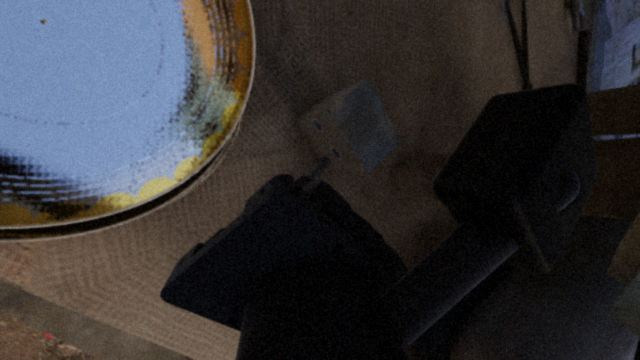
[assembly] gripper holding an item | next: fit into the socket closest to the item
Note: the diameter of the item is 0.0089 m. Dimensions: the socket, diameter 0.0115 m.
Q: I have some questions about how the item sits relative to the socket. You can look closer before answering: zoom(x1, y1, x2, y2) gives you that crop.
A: zoom(270, 90, 370, 190)
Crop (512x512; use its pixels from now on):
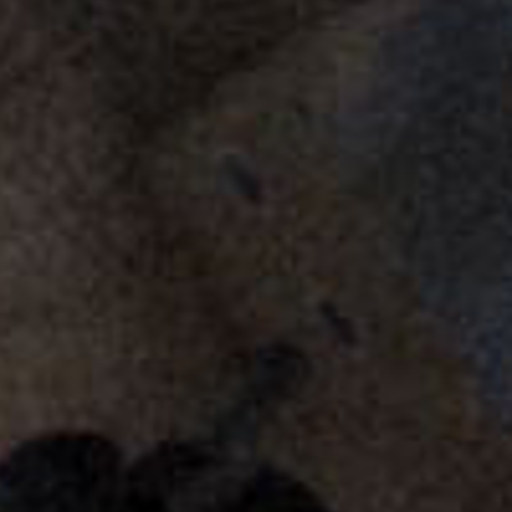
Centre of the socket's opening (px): (337, 324)
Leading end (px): (295, 356)
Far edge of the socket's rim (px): (328, 331)
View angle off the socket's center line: 68.3°
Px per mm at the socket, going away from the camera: 2.1
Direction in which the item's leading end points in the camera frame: [0.64, -0.67, 0.39]
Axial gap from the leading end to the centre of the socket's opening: 8.9 mm
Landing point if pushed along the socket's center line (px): (331, 325)
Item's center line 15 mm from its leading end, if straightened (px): (233, 410)

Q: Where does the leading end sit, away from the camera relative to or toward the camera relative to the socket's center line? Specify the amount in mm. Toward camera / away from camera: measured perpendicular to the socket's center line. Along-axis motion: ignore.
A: Hard to tell from this view: somewhere between 5.0 mm toward and 6.0 mm away. A closer look or another angle would help.

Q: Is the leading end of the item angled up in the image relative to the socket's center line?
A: Yes

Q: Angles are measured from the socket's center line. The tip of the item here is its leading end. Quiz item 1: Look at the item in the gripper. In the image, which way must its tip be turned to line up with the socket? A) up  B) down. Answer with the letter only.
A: B
